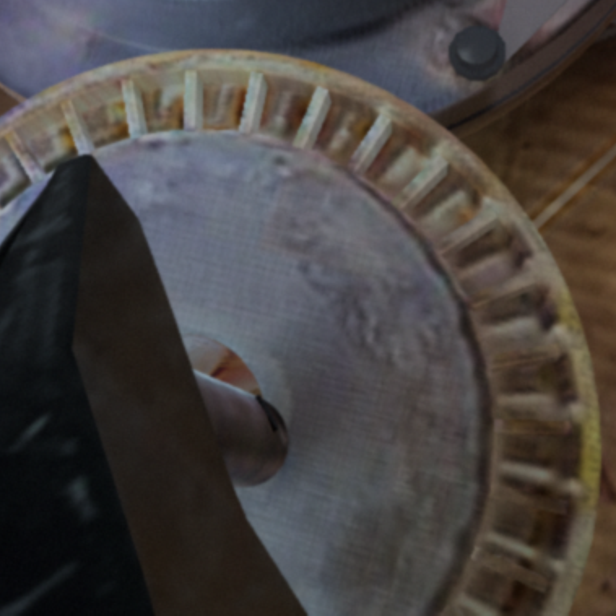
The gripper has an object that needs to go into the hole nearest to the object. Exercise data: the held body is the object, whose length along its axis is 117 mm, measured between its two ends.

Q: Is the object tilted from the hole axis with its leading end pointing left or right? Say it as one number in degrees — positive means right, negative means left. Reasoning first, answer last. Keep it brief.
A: Leading end at (243, 440)
10 mm back along its center line: (230, 437)
If it were straight, that would be at (230, 436)
The difference has a component of 0.1 px right
At about 6.78 px/mm, that's 0.1 / 6.78 = 0.0 mm
Its rear end leans asin(0.0 / 10) = 0° that way
=> 0
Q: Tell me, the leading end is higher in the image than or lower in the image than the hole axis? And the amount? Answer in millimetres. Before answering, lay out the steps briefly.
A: Leading end at (243, 440), hole at (181, 418)
Gap along the axis ≈ 8.7 mm
Pushed straight in, it lands at (253, 443)
Its miss has a component of 27.3 px down in the image
Scale that way ≈ 6.37 px/mm
Offset = 27.3 / 6.37 = 4.3 mm
=> lower, 4.3 mm
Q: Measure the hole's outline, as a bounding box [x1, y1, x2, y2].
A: [100, 333, 265, 505]
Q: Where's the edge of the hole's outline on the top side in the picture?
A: (179, 333)
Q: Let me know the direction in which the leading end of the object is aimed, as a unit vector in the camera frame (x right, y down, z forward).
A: [0.29, 0.25, 0.92]
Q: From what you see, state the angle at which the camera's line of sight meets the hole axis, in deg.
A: 14°
